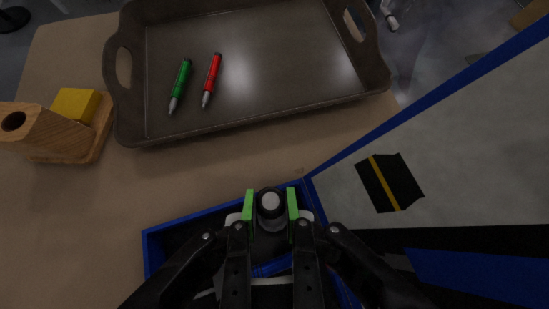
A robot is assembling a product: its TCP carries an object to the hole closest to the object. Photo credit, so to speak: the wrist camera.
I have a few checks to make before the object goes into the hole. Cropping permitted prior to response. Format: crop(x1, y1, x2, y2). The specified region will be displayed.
crop(230, 160, 330, 260)
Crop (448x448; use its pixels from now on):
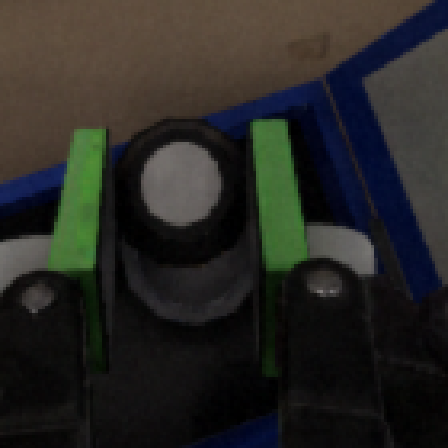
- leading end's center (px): [183, 198]
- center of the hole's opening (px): [192, 244]
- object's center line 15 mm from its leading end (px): [182, 189]
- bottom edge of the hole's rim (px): [192, 310]
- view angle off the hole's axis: 1°
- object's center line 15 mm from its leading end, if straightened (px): [181, 194]
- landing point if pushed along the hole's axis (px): [187, 206]

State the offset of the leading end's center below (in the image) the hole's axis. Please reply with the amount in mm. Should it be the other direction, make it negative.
-9.7

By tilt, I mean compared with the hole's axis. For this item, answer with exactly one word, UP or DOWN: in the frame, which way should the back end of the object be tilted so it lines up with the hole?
DOWN

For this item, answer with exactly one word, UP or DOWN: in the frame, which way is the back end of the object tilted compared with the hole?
UP
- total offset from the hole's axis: 9.8 mm
